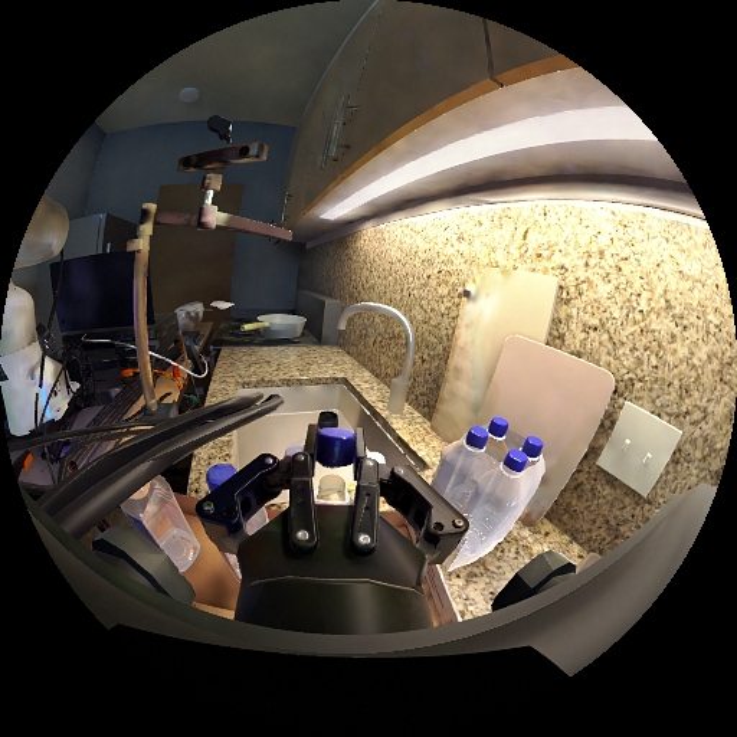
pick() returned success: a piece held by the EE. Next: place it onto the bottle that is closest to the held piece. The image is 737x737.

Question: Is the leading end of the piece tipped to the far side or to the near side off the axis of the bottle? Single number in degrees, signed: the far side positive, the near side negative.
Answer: -19
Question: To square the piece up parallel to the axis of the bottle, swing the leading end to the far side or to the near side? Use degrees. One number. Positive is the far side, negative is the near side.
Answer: 19
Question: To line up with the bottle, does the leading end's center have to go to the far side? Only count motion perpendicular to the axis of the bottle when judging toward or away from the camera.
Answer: Yes
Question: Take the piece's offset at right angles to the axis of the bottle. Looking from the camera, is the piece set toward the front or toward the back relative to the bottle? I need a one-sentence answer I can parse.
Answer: It is set toward the front.
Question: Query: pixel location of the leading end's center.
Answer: (334, 459)
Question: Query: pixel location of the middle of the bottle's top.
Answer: (332, 483)
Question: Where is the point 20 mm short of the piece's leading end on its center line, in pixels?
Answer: (336, 434)
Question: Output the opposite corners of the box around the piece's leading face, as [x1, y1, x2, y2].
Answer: [314, 453, 353, 467]
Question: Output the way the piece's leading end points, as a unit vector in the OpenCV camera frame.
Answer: [-0.11, 0.99, -0.01]
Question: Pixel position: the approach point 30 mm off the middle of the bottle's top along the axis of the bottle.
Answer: (334, 457)
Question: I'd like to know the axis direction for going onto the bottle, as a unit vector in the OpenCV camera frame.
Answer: [-0.14, 0.94, 0.33]
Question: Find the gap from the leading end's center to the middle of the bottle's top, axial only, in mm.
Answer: 37 mm
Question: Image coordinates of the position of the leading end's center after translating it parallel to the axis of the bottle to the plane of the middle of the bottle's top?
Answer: (331, 492)
